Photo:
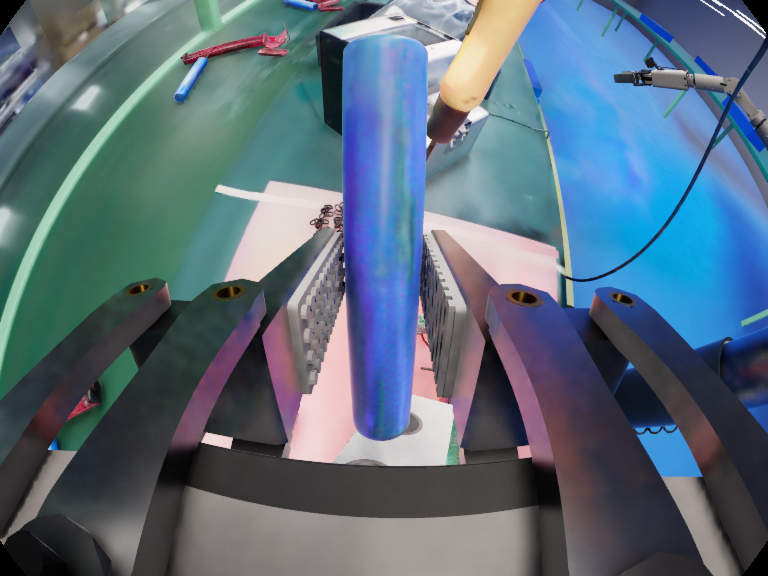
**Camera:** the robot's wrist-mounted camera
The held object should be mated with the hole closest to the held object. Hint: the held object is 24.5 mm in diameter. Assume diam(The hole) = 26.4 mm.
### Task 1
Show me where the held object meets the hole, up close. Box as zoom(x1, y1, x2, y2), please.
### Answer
zoom(210, 196, 590, 576)
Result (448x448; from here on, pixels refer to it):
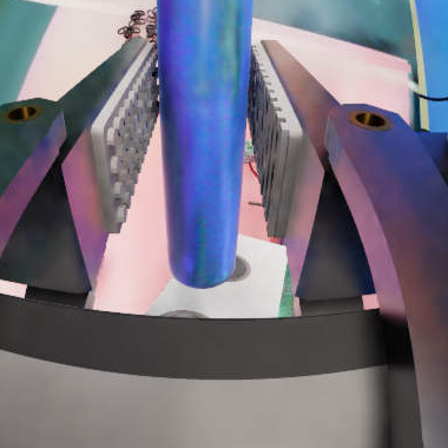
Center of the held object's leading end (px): [201, 267]
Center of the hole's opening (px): [188, 334]
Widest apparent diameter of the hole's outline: 65 px
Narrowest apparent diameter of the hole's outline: 43 px
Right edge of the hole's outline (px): [220, 340]
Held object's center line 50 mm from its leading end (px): [203, 153]
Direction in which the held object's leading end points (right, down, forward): [-0.01, 0.92, 0.40]
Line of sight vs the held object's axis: 42.0°
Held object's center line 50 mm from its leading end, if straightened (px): [229, 141]
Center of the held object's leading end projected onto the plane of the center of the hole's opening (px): [187, 328]
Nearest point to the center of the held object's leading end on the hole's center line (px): [203, 272]
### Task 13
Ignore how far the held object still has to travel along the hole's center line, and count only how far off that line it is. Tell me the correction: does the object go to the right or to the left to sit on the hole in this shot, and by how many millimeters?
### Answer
To the right, 0.9 millimeters
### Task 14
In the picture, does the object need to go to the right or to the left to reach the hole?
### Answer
It needs to go to the right.
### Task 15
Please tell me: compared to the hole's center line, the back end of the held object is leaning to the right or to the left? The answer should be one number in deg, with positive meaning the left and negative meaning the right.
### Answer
7.9
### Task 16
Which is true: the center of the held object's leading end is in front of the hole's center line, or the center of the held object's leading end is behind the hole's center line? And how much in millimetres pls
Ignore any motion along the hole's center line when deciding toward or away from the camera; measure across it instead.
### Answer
Behind, 3.3 mm
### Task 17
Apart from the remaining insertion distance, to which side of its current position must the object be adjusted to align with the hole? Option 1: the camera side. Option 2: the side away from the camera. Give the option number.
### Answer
1
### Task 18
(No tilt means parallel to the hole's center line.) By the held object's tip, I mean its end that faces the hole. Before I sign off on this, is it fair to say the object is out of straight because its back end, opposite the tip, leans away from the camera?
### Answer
No
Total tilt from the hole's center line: 16.6°
